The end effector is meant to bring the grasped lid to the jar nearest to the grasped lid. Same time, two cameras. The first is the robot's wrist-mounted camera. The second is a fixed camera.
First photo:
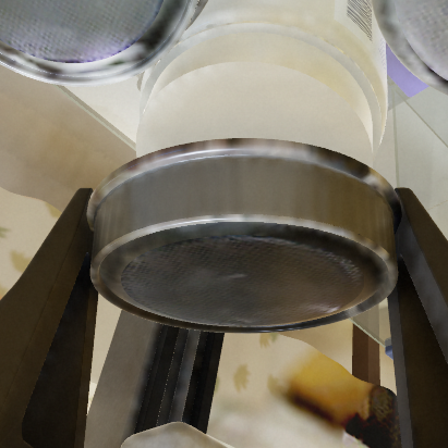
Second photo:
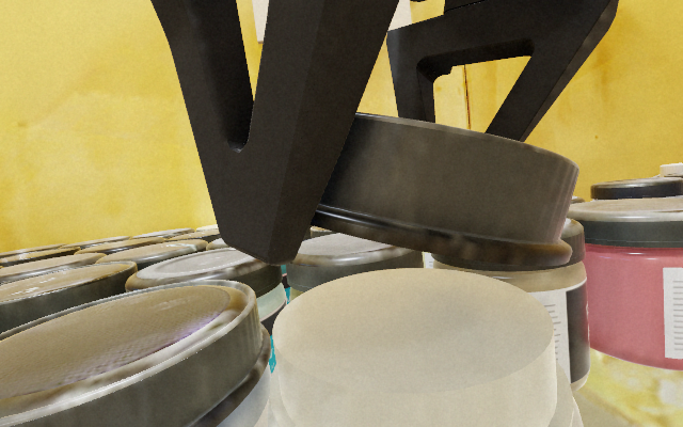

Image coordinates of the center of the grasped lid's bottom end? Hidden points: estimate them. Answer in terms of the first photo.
(240, 226)
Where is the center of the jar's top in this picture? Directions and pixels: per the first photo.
(249, 164)
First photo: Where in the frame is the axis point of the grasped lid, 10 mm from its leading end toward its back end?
(240, 266)
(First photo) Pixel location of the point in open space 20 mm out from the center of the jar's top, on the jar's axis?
(239, 219)
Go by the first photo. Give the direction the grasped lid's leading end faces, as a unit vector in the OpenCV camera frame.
[0.04, -0.89, 0.46]
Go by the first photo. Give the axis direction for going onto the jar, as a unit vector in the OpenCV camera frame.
[0.20, -0.72, 0.66]
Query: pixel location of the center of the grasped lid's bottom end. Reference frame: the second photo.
(387, 210)
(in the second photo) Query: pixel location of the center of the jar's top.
(399, 304)
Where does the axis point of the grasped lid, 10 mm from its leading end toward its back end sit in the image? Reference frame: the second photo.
(396, 169)
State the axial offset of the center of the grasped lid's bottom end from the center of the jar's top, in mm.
23.1
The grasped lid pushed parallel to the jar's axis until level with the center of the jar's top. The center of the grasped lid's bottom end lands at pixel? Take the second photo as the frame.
(397, 303)
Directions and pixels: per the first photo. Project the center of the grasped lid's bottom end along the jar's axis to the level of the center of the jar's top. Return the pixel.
(252, 162)
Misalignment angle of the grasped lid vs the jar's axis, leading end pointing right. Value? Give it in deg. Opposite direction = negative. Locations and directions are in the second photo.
-18
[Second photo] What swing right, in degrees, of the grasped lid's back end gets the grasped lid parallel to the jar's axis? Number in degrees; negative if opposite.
-18
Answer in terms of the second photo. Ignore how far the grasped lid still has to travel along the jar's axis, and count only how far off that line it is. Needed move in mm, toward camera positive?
1.0 mm
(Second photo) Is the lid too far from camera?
Yes
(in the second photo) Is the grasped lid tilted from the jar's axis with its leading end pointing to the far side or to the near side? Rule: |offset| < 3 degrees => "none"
none
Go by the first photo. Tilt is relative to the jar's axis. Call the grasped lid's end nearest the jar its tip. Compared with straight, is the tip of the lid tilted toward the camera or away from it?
The tip is tilted 15° toward the camera.
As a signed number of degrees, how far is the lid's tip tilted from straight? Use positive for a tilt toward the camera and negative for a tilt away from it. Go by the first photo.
+15°
